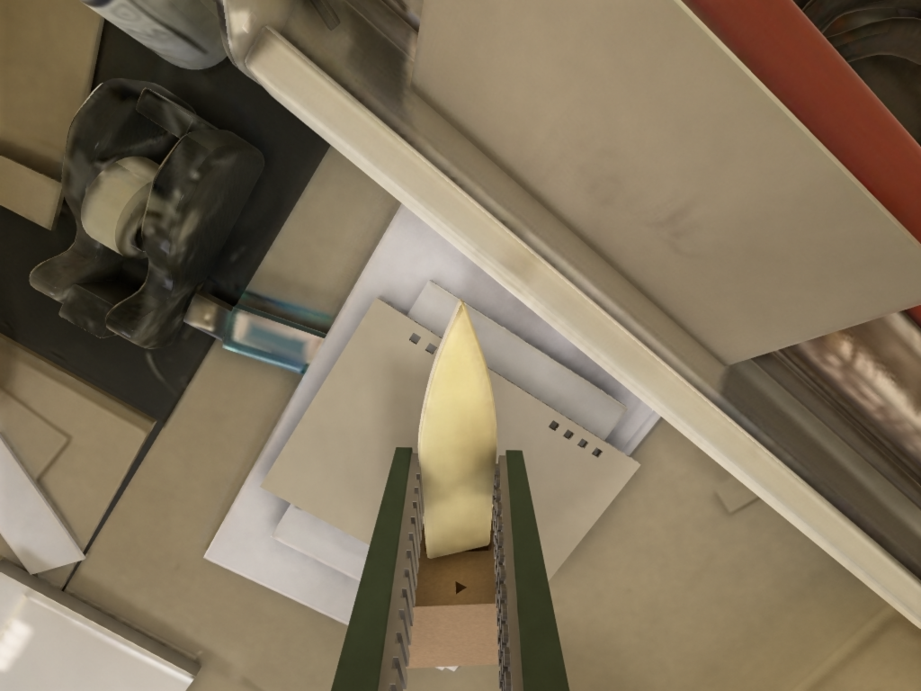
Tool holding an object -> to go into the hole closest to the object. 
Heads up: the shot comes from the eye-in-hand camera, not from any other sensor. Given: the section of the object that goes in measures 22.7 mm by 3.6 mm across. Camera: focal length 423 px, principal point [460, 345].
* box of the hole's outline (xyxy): [424, 537, 492, 553]
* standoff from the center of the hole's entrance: 0.6 mm
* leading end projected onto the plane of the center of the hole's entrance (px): [458, 549]

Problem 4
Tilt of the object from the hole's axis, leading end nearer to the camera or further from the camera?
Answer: further

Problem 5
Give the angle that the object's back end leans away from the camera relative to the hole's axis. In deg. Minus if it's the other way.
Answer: -4
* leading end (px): [458, 548]

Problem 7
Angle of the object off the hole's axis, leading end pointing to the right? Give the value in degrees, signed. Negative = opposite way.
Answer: -1
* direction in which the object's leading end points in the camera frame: [0.00, 0.83, 0.56]

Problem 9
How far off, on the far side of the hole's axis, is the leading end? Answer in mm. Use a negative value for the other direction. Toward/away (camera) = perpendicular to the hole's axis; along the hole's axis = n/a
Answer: -1.6

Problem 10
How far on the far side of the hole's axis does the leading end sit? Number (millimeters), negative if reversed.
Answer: -1.6
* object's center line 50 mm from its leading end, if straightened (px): [455, 443]

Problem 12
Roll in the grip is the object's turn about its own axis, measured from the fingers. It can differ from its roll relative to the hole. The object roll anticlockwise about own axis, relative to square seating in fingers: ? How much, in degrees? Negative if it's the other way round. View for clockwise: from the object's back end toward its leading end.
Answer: 15

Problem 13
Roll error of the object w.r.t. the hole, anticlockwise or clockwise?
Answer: anticlockwise
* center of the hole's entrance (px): [458, 545]
